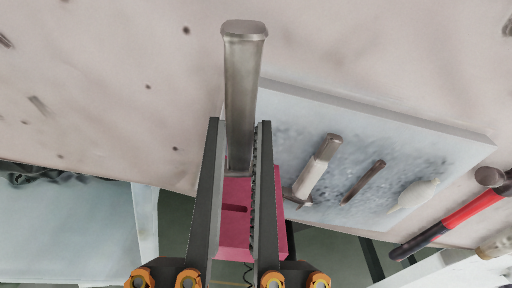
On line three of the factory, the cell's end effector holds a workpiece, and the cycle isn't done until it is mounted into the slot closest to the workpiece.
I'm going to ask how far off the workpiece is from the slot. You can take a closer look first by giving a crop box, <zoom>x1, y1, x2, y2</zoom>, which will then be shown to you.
<zoom>110, 58, 340, 288</zoom>
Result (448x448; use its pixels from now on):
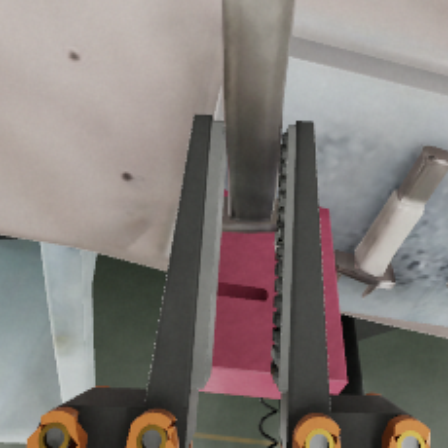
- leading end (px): (246, 251)
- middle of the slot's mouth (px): (237, 291)
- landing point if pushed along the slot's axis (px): (224, 307)
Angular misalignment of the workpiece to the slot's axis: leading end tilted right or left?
right
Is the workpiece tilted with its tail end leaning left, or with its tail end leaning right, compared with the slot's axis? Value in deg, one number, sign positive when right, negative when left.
-8
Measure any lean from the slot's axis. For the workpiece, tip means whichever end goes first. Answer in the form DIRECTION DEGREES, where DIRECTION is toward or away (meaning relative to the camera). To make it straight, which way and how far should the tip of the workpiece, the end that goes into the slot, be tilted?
toward 14
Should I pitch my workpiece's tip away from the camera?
No.
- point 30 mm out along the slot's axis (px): (252, 255)
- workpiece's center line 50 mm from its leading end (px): (248, 182)
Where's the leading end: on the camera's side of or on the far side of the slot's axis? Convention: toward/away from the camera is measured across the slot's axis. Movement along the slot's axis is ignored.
camera's side
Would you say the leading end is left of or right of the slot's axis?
left
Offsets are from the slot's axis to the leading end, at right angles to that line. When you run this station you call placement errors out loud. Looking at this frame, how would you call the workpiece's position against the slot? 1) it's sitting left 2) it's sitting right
1
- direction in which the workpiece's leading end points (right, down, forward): [-0.07, 0.58, 0.81]
